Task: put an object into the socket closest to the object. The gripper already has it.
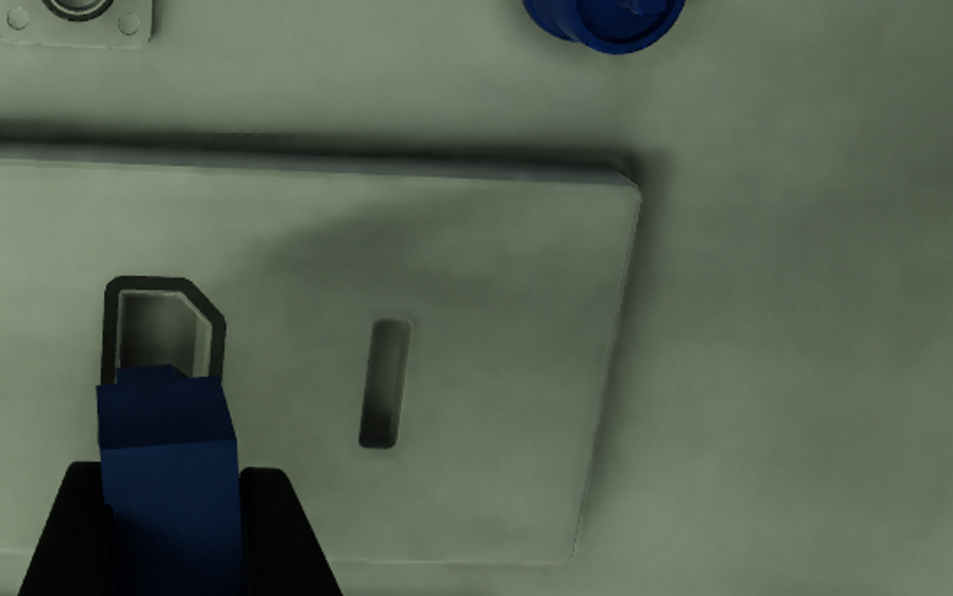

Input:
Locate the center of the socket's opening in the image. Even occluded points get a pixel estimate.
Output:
(162, 370)
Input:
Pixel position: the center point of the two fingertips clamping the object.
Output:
(159, 487)
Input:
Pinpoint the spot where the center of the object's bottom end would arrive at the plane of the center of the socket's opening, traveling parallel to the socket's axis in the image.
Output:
(147, 374)
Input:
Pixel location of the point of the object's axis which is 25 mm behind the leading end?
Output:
(174, 545)
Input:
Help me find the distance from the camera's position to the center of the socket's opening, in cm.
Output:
17.7 cm
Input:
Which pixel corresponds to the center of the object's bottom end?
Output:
(158, 438)
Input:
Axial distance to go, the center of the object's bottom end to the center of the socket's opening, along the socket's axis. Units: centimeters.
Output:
1.9 cm
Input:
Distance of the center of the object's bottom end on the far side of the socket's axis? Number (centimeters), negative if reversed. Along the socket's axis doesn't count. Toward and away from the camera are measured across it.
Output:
0.0
